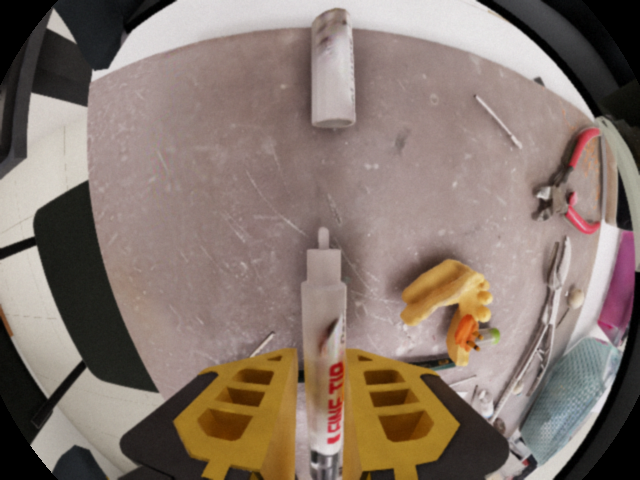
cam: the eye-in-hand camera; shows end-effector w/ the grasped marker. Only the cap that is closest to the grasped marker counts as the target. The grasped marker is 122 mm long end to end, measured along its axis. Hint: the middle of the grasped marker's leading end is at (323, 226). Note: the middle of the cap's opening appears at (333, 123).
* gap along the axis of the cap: 35 mm
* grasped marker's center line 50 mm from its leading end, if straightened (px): (322, 349)
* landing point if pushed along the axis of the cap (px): (323, 118)
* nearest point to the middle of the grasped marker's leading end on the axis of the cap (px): (333, 222)
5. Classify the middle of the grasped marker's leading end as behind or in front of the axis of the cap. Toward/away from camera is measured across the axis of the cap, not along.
in front
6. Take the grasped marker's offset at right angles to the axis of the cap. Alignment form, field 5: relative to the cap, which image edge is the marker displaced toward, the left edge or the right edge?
Left edge
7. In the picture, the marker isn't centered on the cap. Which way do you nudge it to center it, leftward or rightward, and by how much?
Rightward, 3 mm
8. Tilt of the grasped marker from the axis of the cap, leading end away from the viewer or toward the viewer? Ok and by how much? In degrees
away, 13°
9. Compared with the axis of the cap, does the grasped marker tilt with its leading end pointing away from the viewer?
yes
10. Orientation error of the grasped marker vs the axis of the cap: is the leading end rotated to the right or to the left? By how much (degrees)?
left, 1°
